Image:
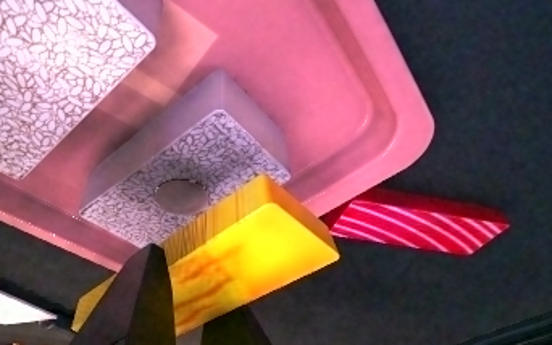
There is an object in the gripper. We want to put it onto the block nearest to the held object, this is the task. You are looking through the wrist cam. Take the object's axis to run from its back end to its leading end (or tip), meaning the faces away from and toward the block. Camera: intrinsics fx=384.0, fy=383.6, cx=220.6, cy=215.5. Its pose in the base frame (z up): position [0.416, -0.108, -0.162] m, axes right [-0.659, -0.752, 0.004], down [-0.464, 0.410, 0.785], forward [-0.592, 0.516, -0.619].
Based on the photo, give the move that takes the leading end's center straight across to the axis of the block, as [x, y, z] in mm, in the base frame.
[-0.5, 7.3, 0.0]
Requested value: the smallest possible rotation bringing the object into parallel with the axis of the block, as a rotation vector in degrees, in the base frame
[-3, -4, 0]
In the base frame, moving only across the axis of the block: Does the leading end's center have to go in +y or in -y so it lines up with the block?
+y
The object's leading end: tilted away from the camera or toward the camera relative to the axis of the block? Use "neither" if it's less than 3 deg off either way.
Away
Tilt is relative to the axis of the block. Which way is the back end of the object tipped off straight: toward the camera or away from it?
The back end is tipped toward the camera.
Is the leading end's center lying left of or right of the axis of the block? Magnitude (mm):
Right, 4.5 mm
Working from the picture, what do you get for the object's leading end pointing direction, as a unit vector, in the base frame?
[-0.06, 0.05, -1.00]
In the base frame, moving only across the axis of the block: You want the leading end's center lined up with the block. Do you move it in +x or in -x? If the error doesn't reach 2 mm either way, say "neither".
neither
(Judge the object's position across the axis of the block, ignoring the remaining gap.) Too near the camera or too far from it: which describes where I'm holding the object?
Too near the camera.
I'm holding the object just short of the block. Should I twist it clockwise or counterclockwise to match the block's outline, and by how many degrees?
Clockwise, 3 degrees.
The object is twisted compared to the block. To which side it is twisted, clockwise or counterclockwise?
Counterclockwise
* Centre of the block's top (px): (179,198)
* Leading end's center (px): (189,266)
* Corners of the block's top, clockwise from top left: (73,215), (220,106), (297,180), (153,257)
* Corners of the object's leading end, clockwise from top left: (77,298), (264,169), (330,226), (143,326)
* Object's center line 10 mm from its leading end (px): (187,297)
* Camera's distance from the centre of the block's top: 13.1 cm
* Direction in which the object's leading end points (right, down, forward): [0.00, -0.73, 0.68]
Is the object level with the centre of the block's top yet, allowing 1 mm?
No
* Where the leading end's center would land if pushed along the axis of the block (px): (193,188)
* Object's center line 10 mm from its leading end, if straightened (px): (187,299)
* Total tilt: 5 deg
